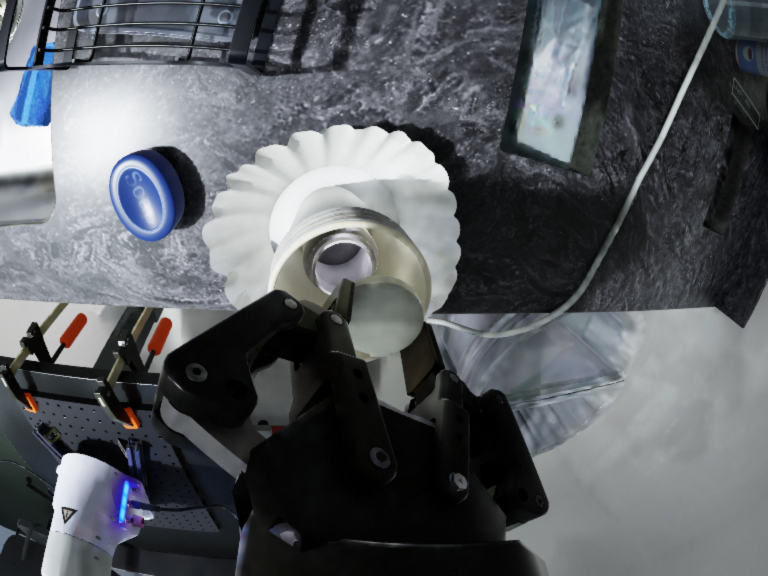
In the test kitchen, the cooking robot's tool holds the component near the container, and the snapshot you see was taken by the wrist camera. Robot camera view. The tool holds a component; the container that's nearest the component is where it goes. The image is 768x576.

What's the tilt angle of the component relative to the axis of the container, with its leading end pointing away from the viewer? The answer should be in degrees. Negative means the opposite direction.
4
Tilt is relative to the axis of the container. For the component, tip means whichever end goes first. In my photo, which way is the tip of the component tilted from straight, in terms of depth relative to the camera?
Away from the camera
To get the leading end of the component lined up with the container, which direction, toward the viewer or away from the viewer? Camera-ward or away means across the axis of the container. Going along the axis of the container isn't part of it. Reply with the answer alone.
toward
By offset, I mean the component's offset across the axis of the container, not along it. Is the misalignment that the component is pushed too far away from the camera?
Yes
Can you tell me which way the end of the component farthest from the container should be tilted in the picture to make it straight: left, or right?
Right
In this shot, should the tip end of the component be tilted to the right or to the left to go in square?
It should be tilted to the left.
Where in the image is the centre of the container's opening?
(351, 301)
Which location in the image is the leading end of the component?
(379, 312)
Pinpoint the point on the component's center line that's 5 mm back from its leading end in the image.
(379, 318)
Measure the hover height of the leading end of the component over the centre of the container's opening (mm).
6.6
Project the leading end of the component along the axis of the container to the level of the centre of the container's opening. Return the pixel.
(376, 305)
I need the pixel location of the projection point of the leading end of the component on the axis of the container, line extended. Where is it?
(353, 308)
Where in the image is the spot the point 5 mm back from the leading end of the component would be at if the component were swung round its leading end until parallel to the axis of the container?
(381, 318)
